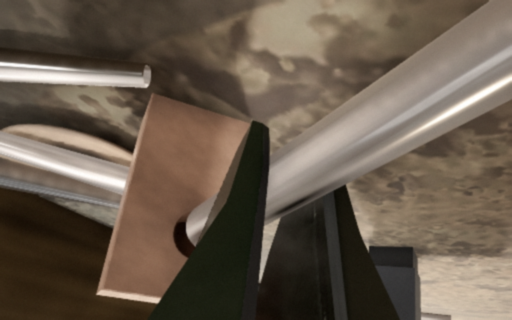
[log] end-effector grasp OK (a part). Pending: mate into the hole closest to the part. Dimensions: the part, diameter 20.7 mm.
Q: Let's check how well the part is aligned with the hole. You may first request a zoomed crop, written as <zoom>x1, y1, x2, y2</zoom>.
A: <zoom>130, 180, 250, 300</zoom>
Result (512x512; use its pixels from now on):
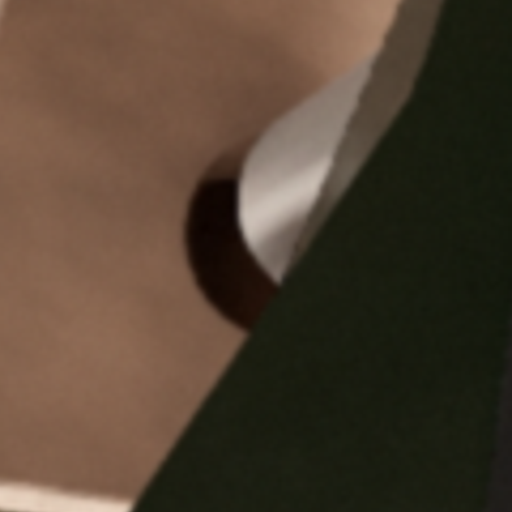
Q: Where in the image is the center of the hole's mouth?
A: x=290, y=233
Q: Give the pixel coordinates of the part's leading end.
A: x=338, y=201
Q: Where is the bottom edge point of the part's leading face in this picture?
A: x=332, y=304
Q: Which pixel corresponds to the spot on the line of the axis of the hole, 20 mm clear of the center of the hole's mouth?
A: x=348, y=194
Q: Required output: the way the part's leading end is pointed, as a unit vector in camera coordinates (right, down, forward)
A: [-0.34, 0.30, 0.89]
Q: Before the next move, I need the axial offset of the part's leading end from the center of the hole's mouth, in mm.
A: 1.5
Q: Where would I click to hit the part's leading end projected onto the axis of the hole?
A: x=294, y=230
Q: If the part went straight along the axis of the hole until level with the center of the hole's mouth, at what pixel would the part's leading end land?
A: x=334, y=204
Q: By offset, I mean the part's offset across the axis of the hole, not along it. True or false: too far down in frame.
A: False
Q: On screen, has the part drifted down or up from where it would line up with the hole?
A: Up
